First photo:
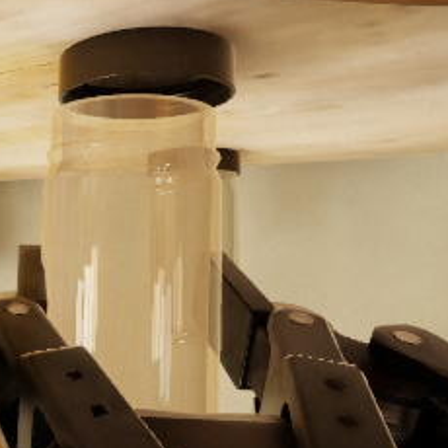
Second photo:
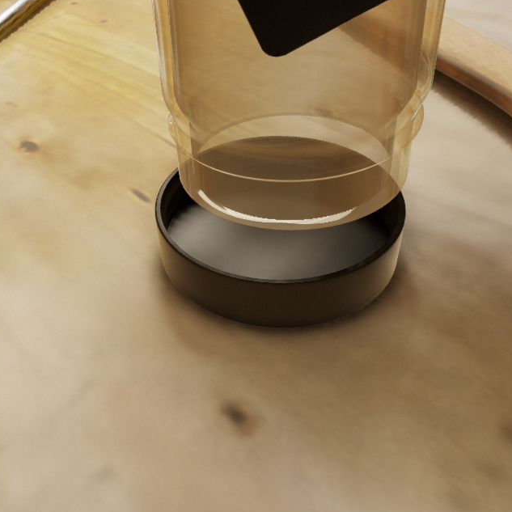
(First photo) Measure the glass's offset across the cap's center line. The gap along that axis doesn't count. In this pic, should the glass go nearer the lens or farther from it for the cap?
Farther
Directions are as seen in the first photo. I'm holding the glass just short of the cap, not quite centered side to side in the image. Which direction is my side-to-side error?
Leftward.
